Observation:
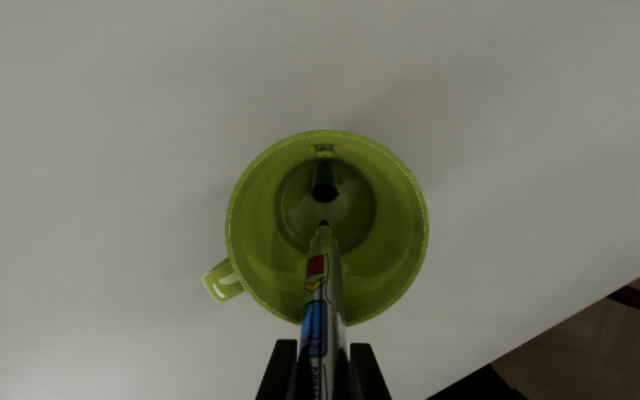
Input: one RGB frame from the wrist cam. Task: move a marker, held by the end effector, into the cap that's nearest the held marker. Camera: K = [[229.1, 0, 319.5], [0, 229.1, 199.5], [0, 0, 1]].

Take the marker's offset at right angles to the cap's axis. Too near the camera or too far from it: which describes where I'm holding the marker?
Too far from it.
